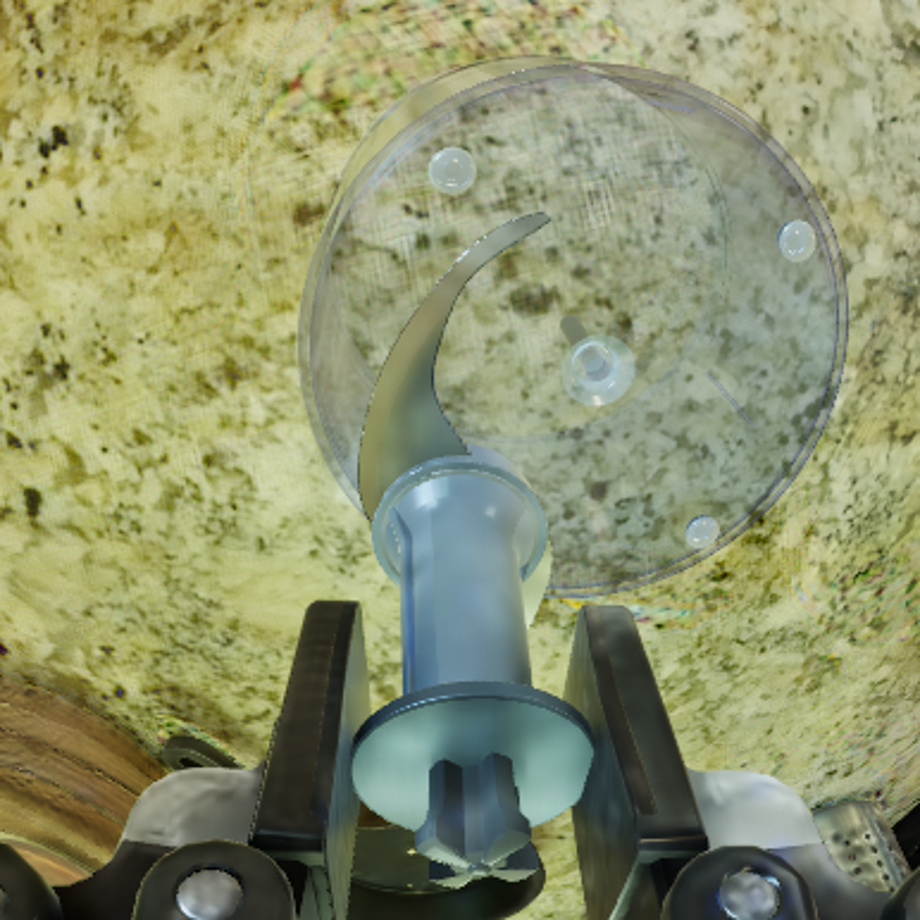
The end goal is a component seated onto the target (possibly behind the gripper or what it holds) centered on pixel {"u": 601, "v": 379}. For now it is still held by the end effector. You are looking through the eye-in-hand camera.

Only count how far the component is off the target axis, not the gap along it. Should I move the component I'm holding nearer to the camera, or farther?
I should move it nearer.

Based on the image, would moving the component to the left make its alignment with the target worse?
Yes

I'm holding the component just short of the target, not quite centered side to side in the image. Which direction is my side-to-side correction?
Rightward.

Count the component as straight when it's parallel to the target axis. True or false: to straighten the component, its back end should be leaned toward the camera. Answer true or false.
false

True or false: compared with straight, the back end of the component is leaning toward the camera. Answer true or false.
true
